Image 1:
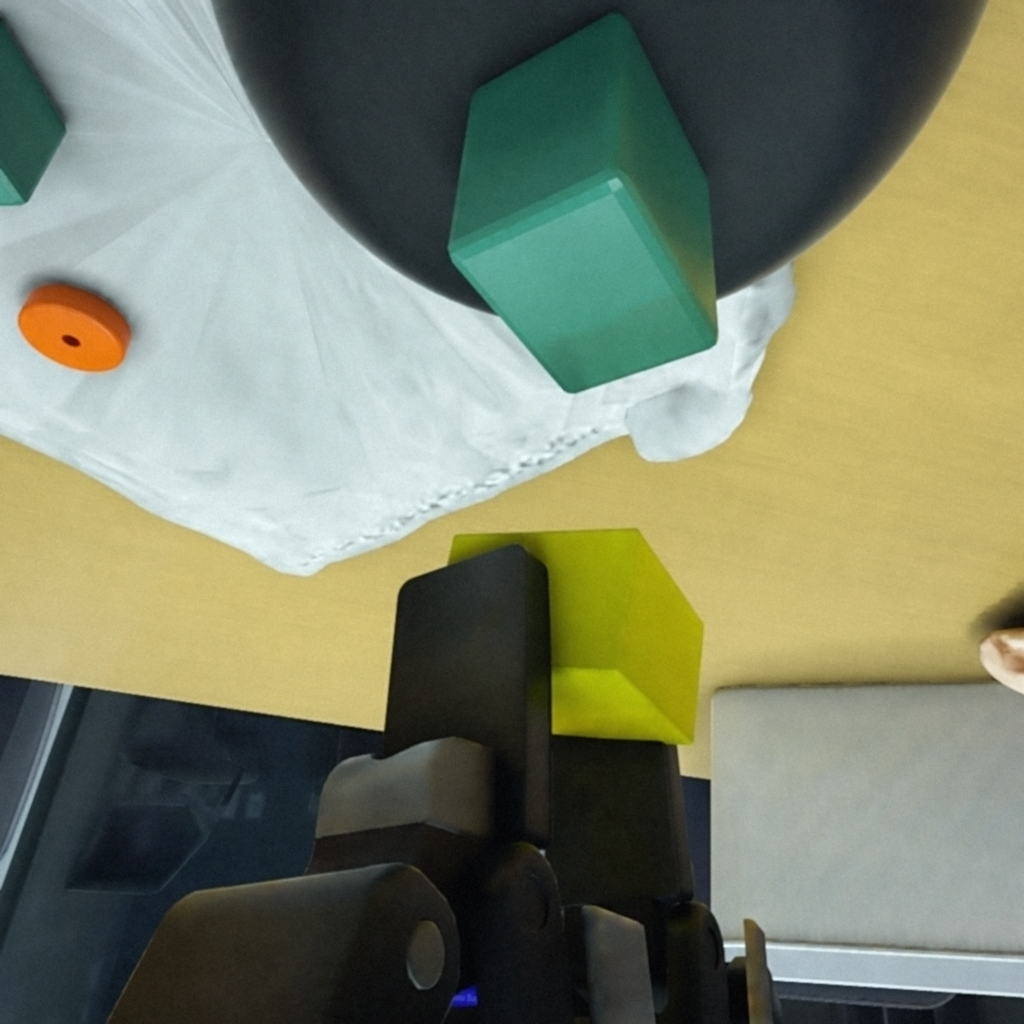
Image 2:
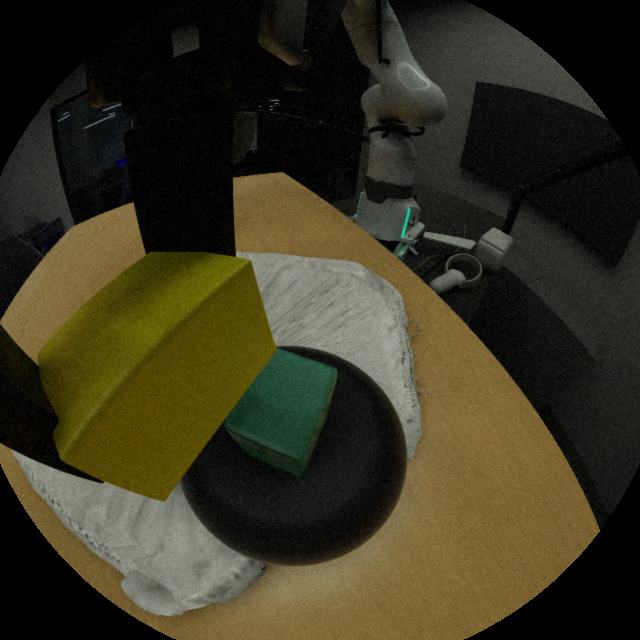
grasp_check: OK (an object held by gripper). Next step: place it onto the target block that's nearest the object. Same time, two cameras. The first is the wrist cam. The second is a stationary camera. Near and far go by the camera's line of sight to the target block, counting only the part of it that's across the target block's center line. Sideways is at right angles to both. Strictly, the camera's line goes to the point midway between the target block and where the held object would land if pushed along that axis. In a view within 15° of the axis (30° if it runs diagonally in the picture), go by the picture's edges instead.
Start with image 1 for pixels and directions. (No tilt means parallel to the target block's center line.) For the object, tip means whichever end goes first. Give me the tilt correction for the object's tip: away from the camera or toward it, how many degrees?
Away from the camera, 4°
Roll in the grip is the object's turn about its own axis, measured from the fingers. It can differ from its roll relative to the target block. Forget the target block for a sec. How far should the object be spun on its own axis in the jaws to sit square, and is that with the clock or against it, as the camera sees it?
8 degrees against the clock
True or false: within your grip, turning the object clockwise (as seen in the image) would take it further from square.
True
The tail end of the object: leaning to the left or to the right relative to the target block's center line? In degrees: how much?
Left, 7°
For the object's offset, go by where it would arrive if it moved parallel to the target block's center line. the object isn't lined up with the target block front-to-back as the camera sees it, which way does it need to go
forward, toward the camera
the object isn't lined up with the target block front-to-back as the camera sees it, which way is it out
back, away from the camera
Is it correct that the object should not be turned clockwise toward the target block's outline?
Yes
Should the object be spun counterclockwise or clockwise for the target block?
Counterclockwise
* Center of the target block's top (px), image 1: (588, 306)
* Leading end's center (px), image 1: (585, 580)
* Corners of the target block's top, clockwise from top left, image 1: (443, 257), (619, 177), (721, 350), (566, 400)
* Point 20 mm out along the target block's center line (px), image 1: (585, 410)
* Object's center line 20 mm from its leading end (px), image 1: (565, 704)
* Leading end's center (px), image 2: (174, 387)
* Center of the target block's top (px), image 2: (282, 395)
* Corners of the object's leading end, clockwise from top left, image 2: (190, 313), (278, 350), (165, 503), (98, 412)
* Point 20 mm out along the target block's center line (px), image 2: (277, 362)
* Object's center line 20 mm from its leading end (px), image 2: (116, 313)
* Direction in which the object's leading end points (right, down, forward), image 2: [0.07, 0.72, 0.69]
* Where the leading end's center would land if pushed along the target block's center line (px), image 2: (220, 438)
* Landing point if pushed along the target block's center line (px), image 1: (591, 410)
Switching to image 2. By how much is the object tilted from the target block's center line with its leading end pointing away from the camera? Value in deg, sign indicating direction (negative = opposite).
-6
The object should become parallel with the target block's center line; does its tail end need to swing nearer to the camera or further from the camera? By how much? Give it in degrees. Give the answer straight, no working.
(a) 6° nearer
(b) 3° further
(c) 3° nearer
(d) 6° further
a
